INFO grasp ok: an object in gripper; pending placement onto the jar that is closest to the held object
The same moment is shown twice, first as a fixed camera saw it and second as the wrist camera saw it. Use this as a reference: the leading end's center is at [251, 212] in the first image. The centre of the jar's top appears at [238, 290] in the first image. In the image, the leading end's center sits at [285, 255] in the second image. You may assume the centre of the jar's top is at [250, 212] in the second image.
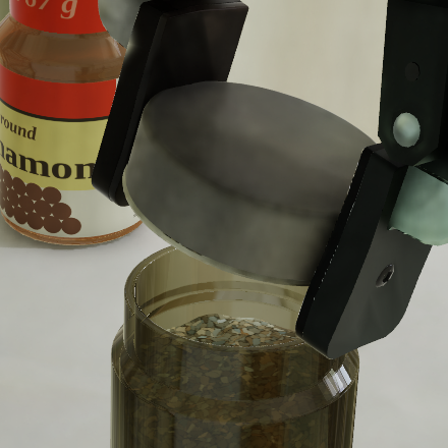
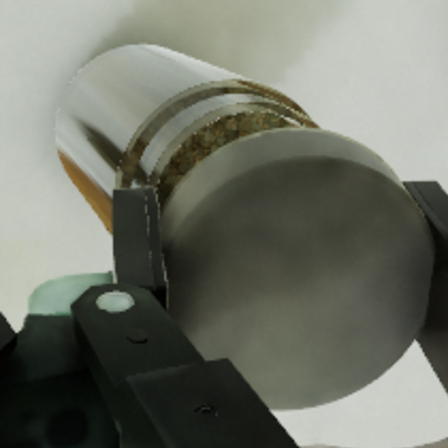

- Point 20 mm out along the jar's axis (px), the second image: [293, 244]
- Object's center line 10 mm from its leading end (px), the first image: [267, 161]

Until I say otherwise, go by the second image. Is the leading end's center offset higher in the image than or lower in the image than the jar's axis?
Lower
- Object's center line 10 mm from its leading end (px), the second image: [296, 283]
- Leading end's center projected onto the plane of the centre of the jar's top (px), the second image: [258, 234]

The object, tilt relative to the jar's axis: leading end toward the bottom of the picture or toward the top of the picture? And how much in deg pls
Up, 9°

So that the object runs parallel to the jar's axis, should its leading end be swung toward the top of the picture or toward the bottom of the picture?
Down
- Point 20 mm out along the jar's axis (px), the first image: [243, 186]
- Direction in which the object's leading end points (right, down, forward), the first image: [-0.28, 0.84, 0.47]
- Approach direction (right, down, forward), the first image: [-0.05, 0.88, 0.48]

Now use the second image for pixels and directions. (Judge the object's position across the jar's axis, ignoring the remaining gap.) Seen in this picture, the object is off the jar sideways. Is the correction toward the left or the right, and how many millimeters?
Toward the left, 1.7 mm

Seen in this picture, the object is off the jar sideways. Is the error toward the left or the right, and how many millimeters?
Toward the right, 1.7 mm
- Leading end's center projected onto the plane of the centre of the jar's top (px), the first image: [247, 278]

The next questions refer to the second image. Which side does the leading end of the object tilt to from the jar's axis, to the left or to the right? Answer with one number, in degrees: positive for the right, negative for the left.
10

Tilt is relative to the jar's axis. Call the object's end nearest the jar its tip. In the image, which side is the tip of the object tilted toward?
Right
